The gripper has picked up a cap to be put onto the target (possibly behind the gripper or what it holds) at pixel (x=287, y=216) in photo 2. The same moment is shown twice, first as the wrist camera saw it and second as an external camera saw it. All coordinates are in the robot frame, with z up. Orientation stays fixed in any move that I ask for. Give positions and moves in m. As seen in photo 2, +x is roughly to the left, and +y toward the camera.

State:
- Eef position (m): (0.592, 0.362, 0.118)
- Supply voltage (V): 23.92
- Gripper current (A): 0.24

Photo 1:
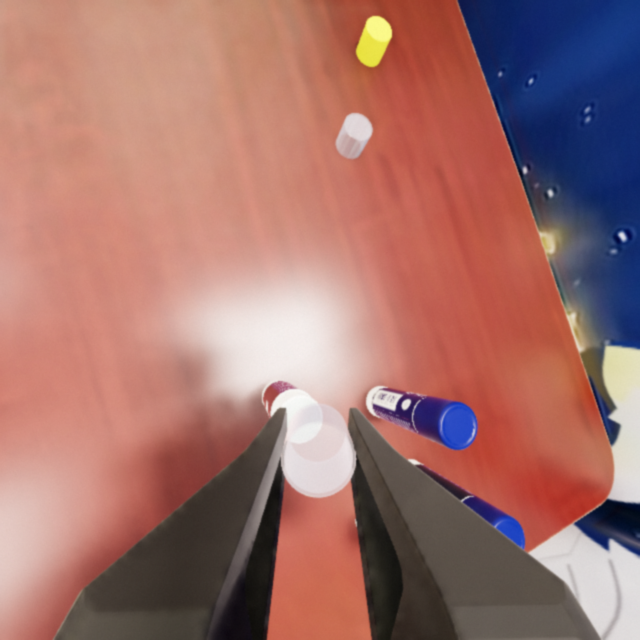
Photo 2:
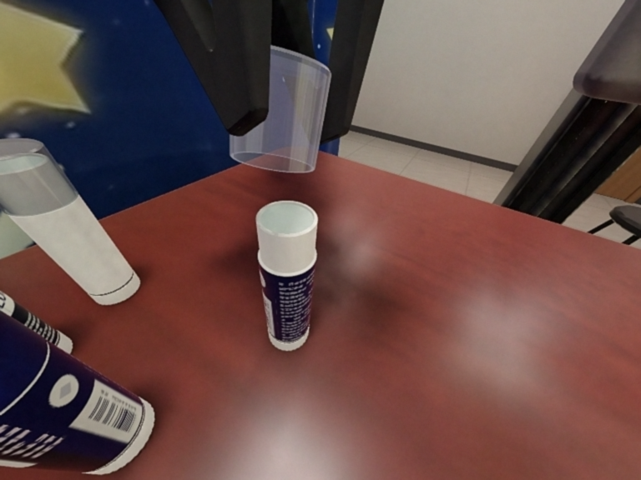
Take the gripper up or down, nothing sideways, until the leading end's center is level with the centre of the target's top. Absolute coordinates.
(0.592, 0.362, 0.098)
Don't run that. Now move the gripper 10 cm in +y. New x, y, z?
(0.592, 0.462, 0.118)
